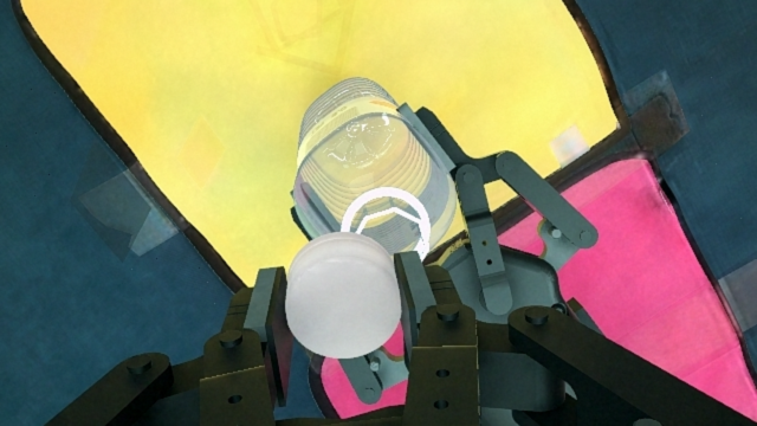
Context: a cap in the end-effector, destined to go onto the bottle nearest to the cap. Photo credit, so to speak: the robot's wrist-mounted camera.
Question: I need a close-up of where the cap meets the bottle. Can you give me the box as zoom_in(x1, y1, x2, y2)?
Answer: zoom_in(190, 116, 500, 426)
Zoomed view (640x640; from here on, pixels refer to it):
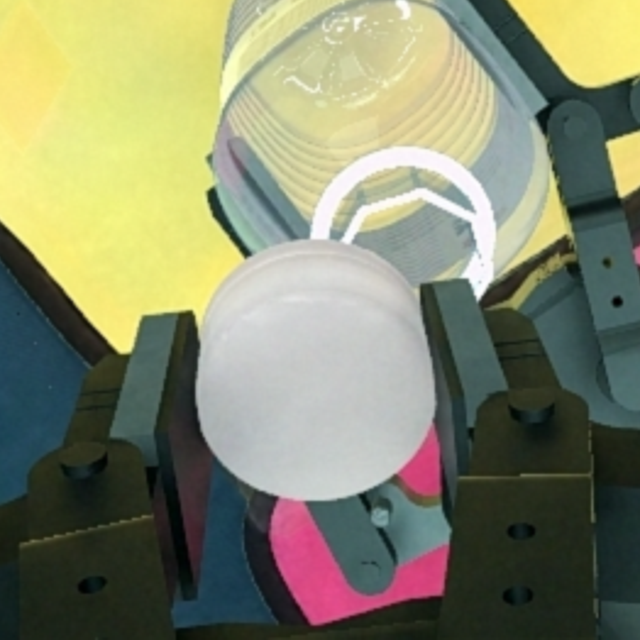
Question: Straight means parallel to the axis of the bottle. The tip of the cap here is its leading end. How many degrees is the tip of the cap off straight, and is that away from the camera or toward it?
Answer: 5°, toward the camera
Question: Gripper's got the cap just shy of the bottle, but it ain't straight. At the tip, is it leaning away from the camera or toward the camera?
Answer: Toward
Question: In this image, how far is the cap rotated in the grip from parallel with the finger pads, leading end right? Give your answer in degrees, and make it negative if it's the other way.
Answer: 0
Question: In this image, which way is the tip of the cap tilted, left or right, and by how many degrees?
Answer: Right, 2 degrees
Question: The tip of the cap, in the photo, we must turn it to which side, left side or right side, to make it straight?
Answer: left
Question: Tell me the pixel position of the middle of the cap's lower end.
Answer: (313, 341)
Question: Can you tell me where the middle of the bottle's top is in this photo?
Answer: (412, 268)
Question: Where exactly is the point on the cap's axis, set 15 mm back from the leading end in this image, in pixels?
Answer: (316, 395)
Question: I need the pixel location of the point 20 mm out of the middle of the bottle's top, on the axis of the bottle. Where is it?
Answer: (428, 315)
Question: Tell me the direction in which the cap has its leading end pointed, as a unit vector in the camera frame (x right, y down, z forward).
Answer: [-0.07, -0.39, 0.92]
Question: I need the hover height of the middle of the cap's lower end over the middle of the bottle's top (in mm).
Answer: 27 mm
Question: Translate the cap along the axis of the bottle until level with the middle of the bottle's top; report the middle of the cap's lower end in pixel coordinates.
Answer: (306, 275)
